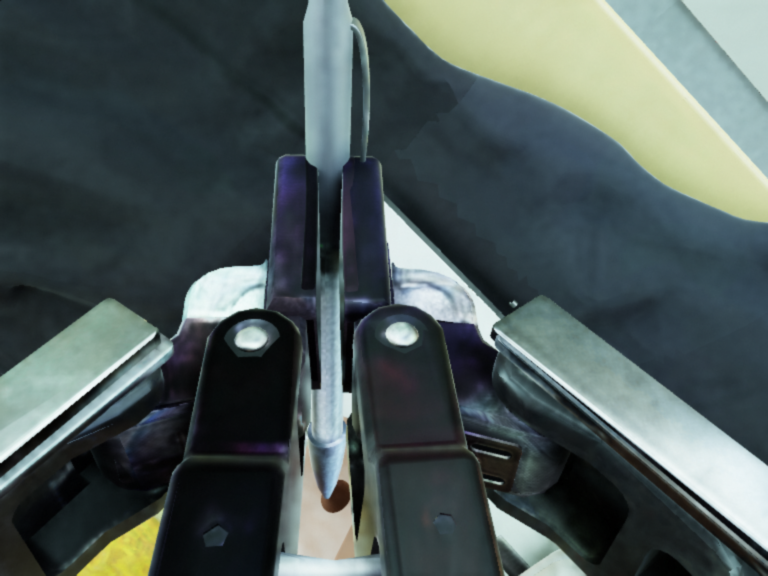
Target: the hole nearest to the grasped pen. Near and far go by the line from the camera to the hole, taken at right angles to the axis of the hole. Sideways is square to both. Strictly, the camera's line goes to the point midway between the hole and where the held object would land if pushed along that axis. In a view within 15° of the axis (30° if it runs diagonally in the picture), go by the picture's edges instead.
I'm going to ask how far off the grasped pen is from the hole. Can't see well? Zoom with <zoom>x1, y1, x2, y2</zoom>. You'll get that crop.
<zoom>210, 390, 380, 560</zoom>
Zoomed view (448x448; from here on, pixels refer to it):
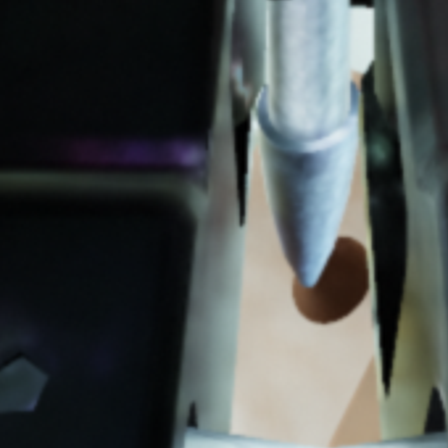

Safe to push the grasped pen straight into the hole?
Not yet. Tilt the grasped pen's rear end 24 deg down in the image and 11 deg away from the camera, pivoting on its leading end. Shift the grasped pen 1.5 mm up in the image and 1.1 mm toward the camera. Then guide it straight in.
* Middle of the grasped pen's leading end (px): (307, 278)
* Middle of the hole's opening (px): (332, 279)
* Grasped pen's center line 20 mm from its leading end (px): (308, 166)
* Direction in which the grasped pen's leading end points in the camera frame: [-0.05, 0.72, 0.69]
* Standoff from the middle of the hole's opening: 1.9 mm
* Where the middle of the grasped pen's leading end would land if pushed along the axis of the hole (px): (315, 285)
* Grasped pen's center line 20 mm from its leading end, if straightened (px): (220, 204)
